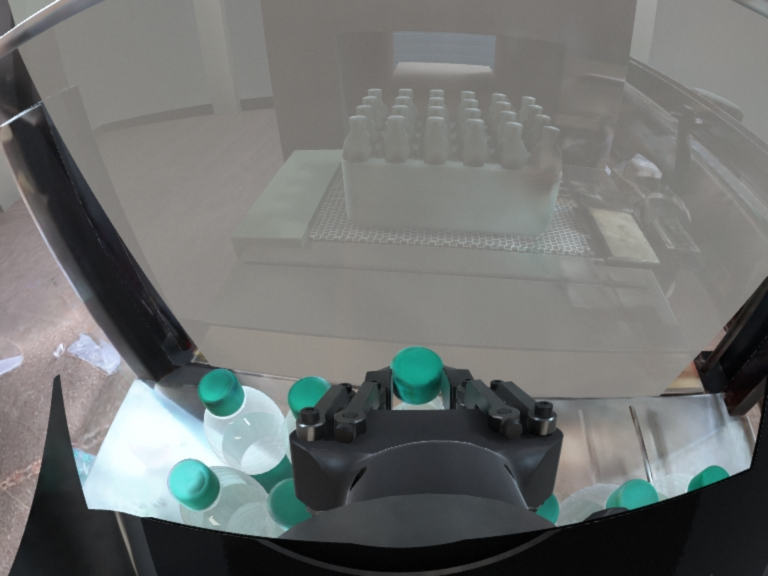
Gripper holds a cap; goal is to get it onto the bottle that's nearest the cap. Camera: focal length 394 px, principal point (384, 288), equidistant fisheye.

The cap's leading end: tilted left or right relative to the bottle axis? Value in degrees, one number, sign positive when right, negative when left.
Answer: 0

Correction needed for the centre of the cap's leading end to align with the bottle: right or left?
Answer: Right

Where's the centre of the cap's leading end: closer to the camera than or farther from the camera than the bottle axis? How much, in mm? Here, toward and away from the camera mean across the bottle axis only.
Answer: 3 mm farther

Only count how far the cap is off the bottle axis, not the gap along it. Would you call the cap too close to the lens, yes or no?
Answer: No
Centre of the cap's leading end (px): (416, 383)
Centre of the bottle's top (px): (422, 404)
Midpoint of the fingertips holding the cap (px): (415, 369)
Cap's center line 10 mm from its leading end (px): (416, 373)
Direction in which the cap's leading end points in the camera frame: [0.04, 0.74, 0.67]
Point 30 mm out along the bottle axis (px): (424, 377)
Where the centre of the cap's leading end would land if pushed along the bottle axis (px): (415, 399)
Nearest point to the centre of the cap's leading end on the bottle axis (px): (423, 387)
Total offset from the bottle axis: 6 mm
